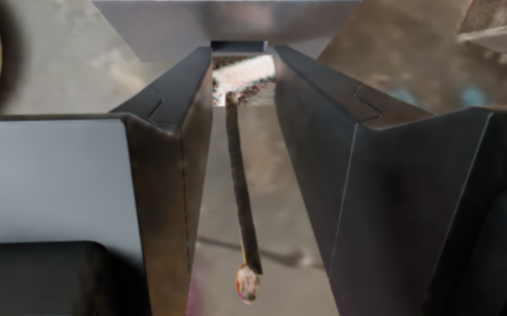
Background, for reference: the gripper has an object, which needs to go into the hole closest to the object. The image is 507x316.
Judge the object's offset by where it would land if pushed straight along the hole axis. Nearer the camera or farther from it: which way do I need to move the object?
Farther from it.
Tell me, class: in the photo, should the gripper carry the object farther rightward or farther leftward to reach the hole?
It should carry it farther leftward.
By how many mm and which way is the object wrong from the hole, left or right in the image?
1.5 mm right
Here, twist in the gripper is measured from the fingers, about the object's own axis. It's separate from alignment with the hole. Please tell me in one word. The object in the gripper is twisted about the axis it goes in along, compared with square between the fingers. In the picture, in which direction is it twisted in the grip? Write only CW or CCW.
CCW
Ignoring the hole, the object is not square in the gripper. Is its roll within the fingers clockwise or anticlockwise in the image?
Anticlockwise
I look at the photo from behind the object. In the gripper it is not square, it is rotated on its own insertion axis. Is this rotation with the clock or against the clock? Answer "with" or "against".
against
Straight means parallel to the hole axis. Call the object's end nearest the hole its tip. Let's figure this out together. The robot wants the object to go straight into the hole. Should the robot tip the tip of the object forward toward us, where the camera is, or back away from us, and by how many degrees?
Forward toward us, 26 degrees.
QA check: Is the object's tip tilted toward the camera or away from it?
The tip is tilted 26° away from the camera.
